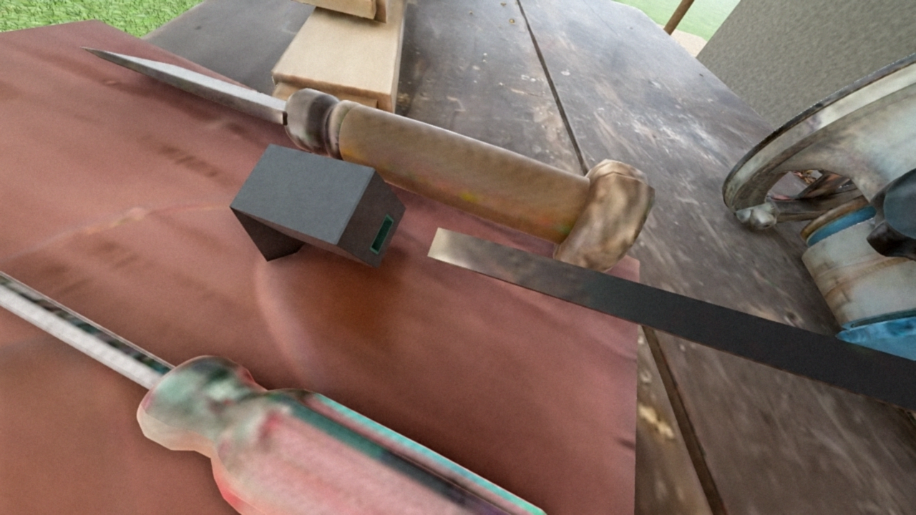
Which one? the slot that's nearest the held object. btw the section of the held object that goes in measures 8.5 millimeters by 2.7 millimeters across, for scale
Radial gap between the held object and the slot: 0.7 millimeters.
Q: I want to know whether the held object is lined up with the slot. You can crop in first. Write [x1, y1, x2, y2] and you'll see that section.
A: [330, 130, 520, 320]
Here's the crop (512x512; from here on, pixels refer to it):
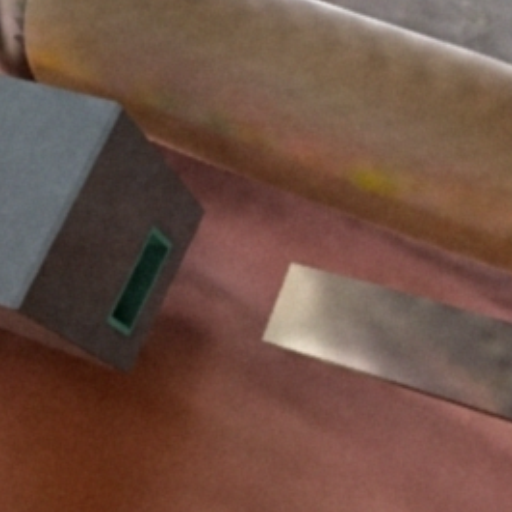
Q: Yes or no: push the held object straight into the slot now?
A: No. Turn the held object 4° clockwise, as seen from its back end. Move the held object 2.3 mm toward the bottom of the picture and 0.8 mm toward the viewer. Then push it straight in.
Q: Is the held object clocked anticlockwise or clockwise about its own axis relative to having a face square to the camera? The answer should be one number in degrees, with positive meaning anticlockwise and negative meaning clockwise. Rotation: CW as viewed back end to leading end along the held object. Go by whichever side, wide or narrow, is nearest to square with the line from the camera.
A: -11
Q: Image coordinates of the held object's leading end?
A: (277, 301)
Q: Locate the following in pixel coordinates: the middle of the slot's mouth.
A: (140, 281)
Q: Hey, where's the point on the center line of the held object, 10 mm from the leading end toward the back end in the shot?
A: (368, 329)
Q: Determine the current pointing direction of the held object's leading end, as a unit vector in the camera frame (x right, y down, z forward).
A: [-0.92, -0.29, 0.28]
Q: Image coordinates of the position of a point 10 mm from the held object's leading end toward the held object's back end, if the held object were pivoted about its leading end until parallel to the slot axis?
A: (367, 330)
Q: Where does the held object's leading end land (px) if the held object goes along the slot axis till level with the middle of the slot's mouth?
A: (151, 262)
